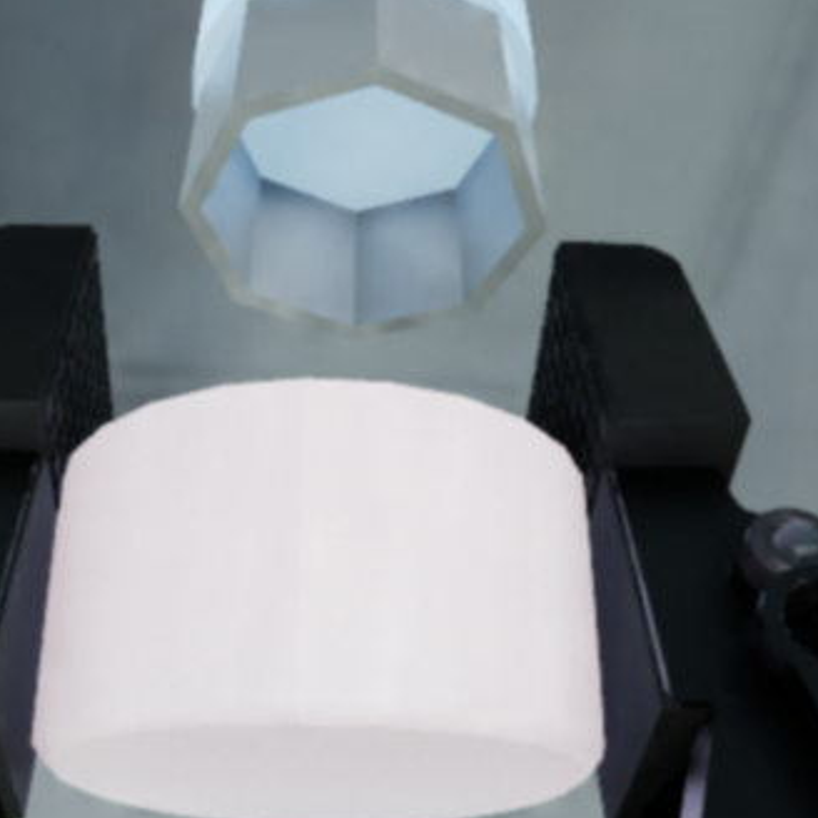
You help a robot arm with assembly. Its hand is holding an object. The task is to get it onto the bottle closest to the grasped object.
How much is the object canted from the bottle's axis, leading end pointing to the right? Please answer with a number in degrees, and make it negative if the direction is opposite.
-1.3

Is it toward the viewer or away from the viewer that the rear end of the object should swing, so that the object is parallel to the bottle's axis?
toward

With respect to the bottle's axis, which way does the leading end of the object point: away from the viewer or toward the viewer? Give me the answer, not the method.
toward

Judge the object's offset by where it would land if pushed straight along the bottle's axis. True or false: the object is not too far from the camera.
False

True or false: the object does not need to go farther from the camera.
True

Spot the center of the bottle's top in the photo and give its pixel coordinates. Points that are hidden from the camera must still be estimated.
(365, 217)

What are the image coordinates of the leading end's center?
(322, 511)

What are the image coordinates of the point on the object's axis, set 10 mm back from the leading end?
(319, 679)

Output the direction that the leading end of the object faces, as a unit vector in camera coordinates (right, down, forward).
[0.03, -0.86, 0.52]

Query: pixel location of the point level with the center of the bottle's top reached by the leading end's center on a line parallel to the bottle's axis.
(333, 257)

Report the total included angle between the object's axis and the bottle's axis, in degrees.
9.1
